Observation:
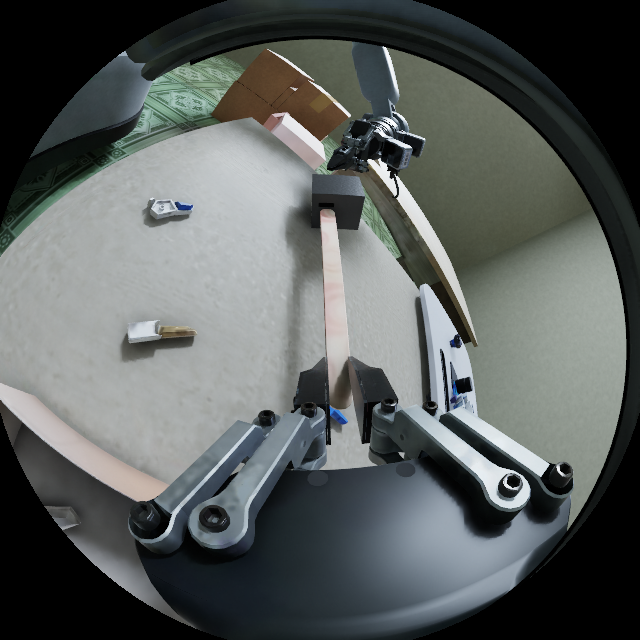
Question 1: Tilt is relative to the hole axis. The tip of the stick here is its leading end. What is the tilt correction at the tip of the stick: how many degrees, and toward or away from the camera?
2° toward the camera
